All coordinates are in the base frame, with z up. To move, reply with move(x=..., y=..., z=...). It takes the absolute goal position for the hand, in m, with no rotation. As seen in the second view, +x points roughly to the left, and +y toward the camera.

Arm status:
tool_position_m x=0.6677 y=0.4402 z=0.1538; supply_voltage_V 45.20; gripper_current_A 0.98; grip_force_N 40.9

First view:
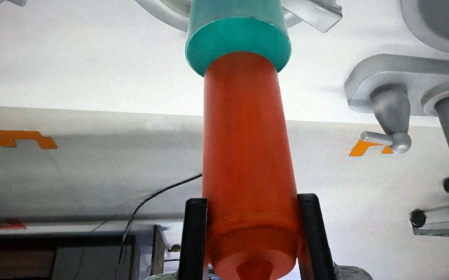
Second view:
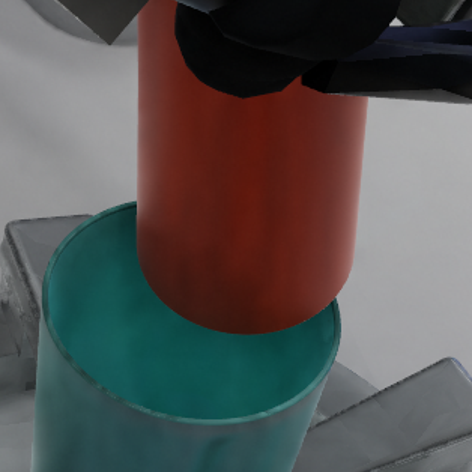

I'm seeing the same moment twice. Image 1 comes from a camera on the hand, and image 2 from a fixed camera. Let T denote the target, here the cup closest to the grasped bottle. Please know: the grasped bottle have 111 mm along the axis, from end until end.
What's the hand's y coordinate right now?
0.4402 m
